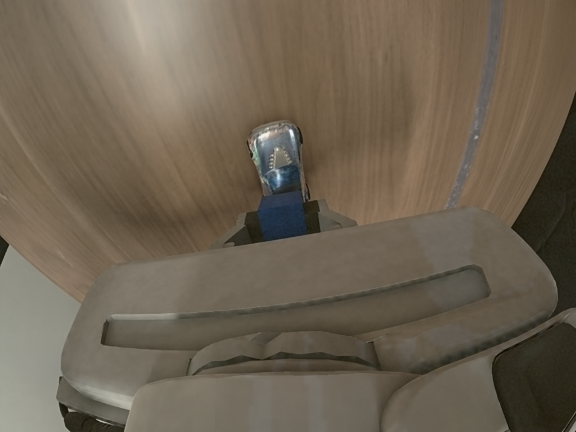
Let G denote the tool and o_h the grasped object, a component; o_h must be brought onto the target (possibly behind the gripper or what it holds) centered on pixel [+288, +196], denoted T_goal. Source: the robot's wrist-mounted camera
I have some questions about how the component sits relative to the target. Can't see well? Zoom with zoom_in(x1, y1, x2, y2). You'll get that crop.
zoom_in(210, 170, 320, 280)
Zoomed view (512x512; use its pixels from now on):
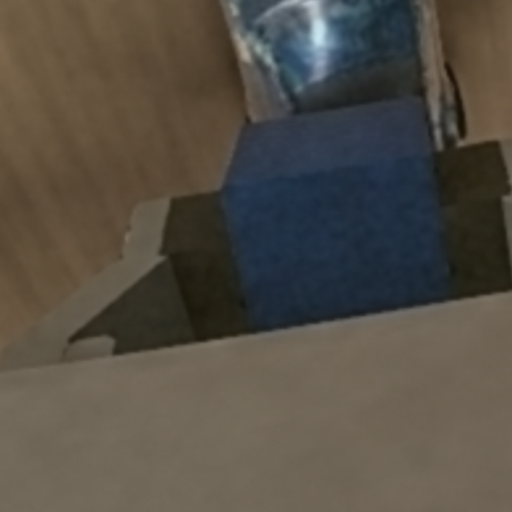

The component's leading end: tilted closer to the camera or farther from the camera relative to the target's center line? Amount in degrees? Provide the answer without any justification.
Farther, 27°

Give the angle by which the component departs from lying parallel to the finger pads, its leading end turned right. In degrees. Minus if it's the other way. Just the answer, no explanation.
0

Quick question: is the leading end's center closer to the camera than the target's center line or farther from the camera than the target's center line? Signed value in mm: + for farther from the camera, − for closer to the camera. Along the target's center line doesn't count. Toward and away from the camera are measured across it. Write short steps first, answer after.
Leading end at [346, 194], target at [365, 122]
Gap along the axis ≈ 9.7 mm
Pushed straight on, it lands at [329, 148]
Its miss has a component of 10.7 px farther from the camera
Scale that way ≈ 5.05 px/mm
Offset = 10.7 / 5.05 = 2.1 mm
=> +2.1
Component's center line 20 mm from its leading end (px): [343, 252]
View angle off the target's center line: 44°
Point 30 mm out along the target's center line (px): [427, 275]
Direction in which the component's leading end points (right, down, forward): [0.01, -0.37, 0.93]
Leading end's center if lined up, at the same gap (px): [383, 167]
